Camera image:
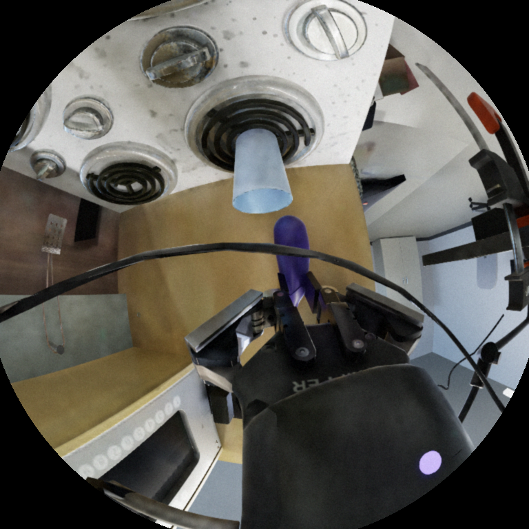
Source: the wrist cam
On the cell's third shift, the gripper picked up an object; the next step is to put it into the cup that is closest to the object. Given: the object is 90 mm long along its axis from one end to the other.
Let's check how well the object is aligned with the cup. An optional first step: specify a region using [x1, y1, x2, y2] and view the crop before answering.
[170, 140, 350, 320]
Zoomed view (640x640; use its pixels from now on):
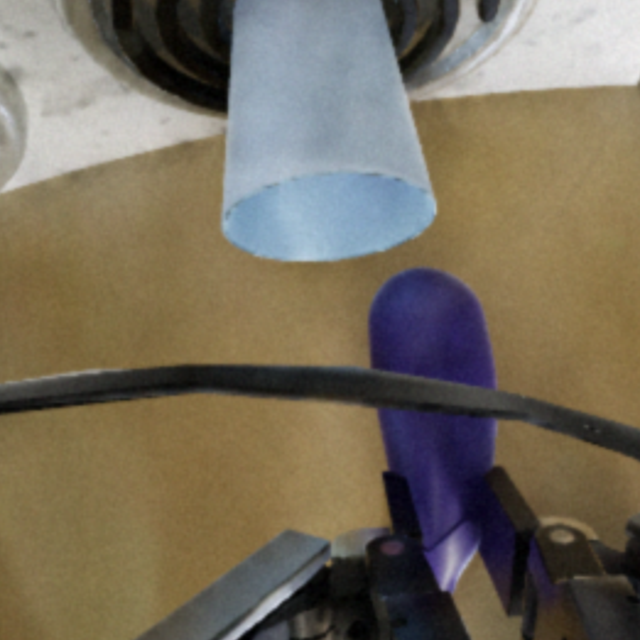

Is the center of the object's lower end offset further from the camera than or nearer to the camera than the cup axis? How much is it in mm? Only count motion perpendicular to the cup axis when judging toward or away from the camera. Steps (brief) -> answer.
Leading end at (418,268), cup at (329,222)
Gap along the axis ≈ 4.5 mm
Pushed straight in, it lands at (416,252)
Its miss has a component of 39.5 px further from the camera
Scale that way ≈ 1.55 px/mm
Offset = 39.5 / 1.55 = 25.5 mm
Answer: further, 25.5 mm

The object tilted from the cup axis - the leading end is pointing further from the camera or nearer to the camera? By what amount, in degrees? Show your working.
If it were straight, the object would be seen about 70° from end-on
It's seen about 75° from end-on
Its rear end leans 75 - 70 = 5° further from the camera, so its leading end points nearer to the camera
Answer: nearer, 5 degrees

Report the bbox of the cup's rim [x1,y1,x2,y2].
[227, 175, 432, 260]

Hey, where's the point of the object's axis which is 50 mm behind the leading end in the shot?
(440,461)

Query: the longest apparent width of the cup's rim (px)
206 px

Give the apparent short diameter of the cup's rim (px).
83 px

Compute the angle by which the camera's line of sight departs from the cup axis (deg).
66 degrees

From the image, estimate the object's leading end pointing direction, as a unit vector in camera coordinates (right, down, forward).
[-0.10, -0.99, 0.02]

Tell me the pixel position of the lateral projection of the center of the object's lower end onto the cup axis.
(331,240)
